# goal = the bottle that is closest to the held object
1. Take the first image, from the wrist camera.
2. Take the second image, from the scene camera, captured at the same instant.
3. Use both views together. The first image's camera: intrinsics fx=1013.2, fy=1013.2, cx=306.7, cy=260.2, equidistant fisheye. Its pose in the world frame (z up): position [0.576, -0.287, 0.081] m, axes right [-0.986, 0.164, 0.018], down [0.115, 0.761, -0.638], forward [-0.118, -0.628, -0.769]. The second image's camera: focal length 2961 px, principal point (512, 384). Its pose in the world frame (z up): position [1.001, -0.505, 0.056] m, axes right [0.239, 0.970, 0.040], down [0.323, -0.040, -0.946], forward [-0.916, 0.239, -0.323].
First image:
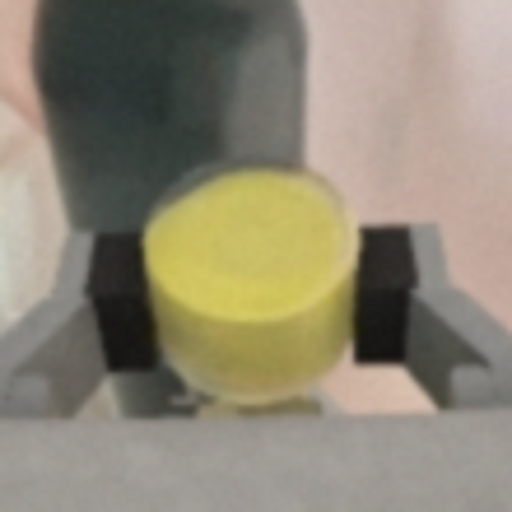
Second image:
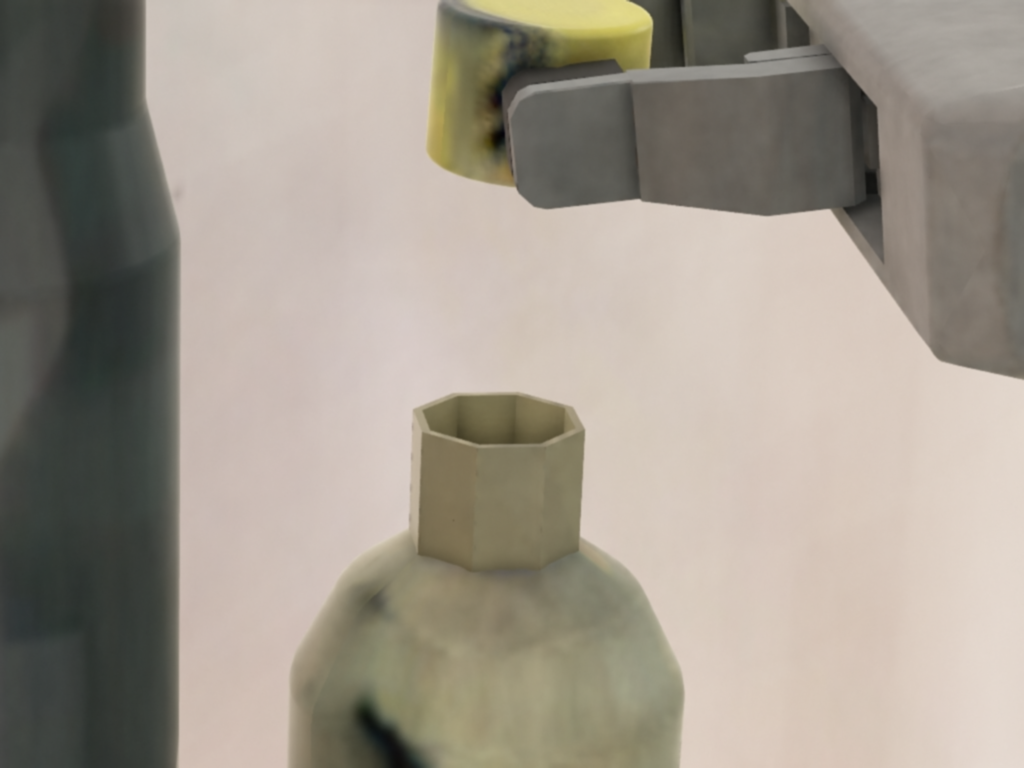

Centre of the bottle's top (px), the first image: (261, 427)
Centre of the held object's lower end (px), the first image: (255, 322)
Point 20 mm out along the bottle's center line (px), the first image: (259, 375)
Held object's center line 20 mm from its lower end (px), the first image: (251, 250)
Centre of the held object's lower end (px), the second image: (532, 162)
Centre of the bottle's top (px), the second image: (498, 419)
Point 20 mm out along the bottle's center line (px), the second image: (503, 300)
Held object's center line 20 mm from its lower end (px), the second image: (542, 37)
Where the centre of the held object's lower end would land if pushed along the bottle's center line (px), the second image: (521, 419)
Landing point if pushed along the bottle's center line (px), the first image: (260, 443)
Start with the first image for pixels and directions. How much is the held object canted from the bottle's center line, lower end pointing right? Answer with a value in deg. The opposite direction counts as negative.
0.7
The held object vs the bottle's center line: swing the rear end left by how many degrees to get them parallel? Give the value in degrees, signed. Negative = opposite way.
-0.7
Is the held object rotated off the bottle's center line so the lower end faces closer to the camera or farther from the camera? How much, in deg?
Farther, 1.9°
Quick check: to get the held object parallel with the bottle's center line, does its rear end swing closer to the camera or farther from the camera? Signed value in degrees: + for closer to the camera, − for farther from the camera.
-1.9
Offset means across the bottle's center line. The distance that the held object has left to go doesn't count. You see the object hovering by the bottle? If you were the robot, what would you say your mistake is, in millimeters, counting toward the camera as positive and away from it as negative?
+3.8 mm
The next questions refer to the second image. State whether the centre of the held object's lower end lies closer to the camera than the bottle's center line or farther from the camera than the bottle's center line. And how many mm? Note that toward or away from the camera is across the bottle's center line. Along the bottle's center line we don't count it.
Farther, 0.3 mm
